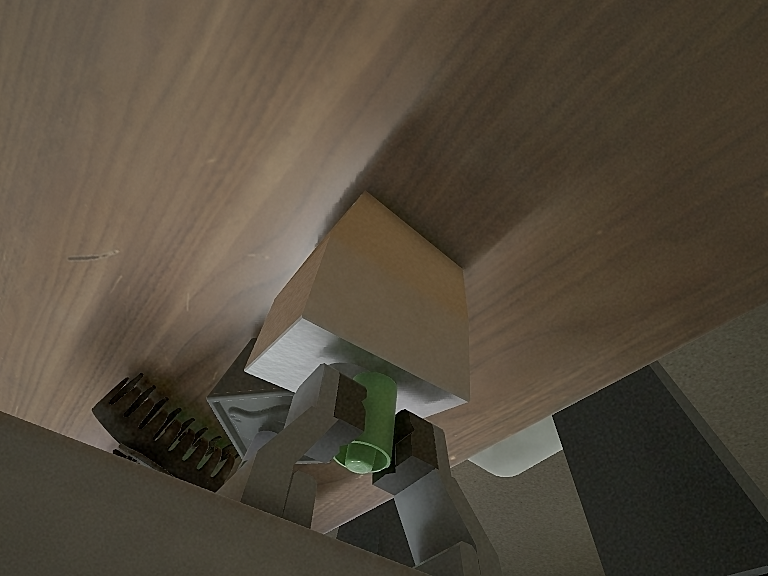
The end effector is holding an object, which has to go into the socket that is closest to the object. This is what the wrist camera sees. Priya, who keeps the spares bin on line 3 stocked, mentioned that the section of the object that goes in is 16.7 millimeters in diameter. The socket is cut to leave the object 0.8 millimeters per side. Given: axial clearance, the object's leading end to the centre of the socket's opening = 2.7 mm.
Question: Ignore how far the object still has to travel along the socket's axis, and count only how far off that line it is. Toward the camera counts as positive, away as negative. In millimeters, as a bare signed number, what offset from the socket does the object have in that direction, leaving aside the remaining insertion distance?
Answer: 1.7
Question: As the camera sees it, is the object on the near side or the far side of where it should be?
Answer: the near side
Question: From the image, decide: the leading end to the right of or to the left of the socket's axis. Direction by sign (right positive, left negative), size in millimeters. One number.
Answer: 8.9
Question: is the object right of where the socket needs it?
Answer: yes
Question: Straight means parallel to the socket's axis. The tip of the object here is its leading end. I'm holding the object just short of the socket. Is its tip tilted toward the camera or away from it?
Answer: Away from the camera.
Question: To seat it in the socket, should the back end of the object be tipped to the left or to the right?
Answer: right
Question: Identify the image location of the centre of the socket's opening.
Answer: (349, 376)
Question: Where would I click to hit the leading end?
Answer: (374, 386)
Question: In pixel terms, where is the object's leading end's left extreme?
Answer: (351, 381)
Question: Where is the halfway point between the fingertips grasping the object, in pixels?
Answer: (371, 404)
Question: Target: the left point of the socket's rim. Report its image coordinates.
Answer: (322, 371)
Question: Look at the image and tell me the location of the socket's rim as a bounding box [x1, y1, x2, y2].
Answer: [322, 362, 375, 389]
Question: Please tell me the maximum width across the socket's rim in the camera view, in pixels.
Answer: 54 px
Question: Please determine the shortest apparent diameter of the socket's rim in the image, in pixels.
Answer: 25 px
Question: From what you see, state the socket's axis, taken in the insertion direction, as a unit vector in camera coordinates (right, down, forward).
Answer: [0.14, -0.74, 0.65]
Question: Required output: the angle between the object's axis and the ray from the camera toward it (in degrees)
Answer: 54 deg
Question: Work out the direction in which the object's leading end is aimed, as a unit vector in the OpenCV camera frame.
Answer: [0.14, -0.61, 0.78]
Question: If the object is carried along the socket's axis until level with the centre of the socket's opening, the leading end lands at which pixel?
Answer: (375, 379)
